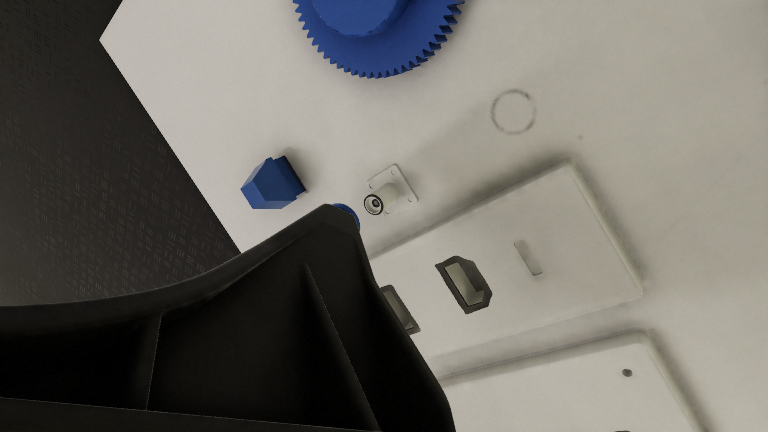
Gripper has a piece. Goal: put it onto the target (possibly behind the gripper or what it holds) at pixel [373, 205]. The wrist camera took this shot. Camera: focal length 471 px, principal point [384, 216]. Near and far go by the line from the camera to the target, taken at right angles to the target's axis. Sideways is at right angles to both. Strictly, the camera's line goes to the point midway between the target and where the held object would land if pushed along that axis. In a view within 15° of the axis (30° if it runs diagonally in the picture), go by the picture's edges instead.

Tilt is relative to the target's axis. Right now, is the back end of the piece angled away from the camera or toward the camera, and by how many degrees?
Toward the camera, 5 degrees
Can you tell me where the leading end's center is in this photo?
[341, 223]
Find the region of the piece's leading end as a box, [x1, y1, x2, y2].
[323, 202, 360, 242]
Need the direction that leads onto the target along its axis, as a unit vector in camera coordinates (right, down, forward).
[0.45, -0.37, 0.81]
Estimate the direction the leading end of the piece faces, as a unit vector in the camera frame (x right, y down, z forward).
[0.40, -0.31, 0.86]
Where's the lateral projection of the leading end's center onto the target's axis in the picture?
[344, 226]
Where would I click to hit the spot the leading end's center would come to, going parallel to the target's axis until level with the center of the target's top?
[370, 202]
